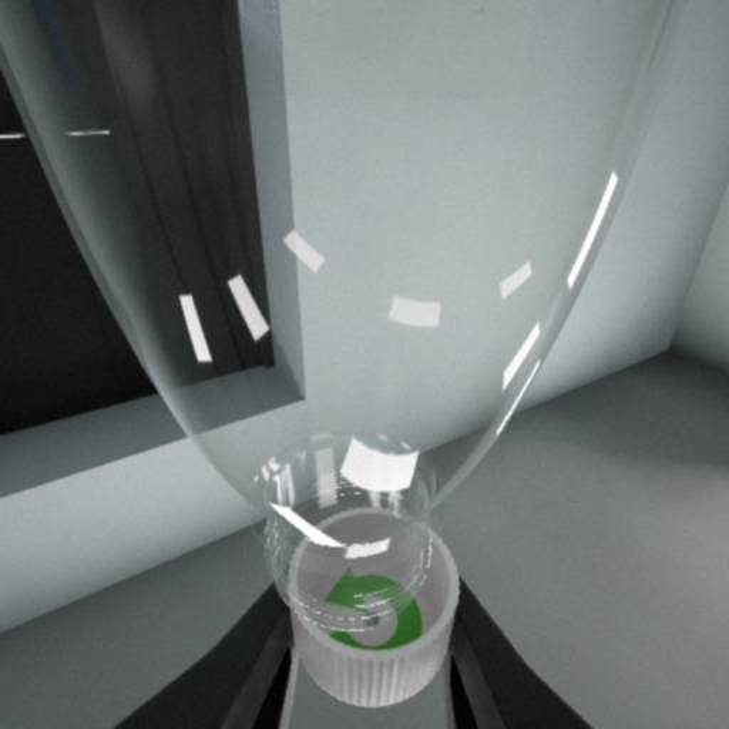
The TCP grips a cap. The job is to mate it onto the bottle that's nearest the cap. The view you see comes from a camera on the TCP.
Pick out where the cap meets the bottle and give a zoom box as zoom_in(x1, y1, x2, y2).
zoom_in(180, 329, 580, 729)
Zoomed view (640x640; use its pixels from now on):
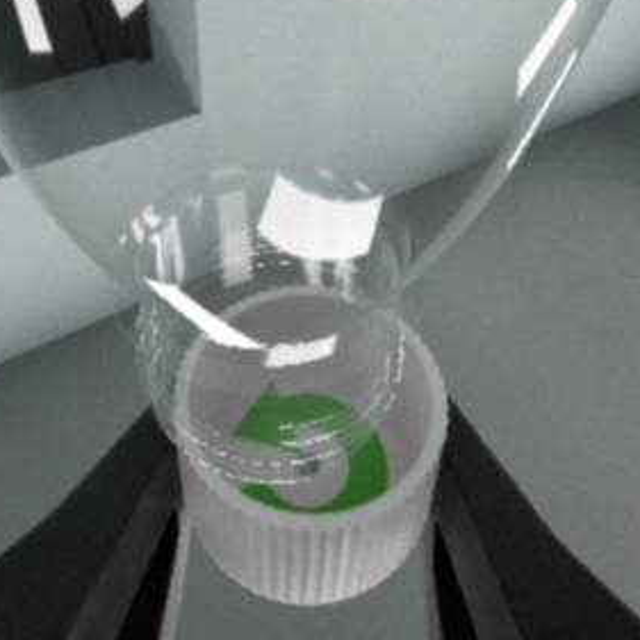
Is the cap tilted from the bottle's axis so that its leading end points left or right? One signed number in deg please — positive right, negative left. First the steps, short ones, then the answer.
Leading end at (310,389)
10 mm back along its center line: (308,441)
If it were straight, that would be at (309,442)
The difference has a component of 1.1 px left
At about 8.18 px/mm, that's 1.1 / 8.18 = 0.1 mm
Its back end leans asin(0.1 / 10) = 1° that way, so its leading end points right
So: +1
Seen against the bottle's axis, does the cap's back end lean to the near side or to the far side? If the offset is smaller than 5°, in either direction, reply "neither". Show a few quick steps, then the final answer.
Leading end at (310,389)
10 mm back along its center line: (308,441)
If it were straight, that would be at (309,442)
The difference has a component of 1.7 px to the far side
At about 7.63 px/mm, that's 1.7 / 7.63 = 0.2 mm
Its back end leans asin(0.2 / 10) = 1° that way, so its leading end points to the near side
So: neither
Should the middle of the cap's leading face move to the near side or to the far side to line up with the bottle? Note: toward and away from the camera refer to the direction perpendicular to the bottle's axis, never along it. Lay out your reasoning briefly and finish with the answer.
Leading end at (310,389), bottle at (271,370)
Gap along the axis ≈ 2.0 mm
Pushed straight on, it lands at (310,378)
Its miss has a component of 8.1 px to the near side
Scale that way ≈ 7.45 px/mm
Offset = 8.1 / 7.45 = 1.1 mm
So: Far side
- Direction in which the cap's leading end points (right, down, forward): [0.02, -0.85, -0.52]
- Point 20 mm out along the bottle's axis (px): (273,473)
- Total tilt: 1°
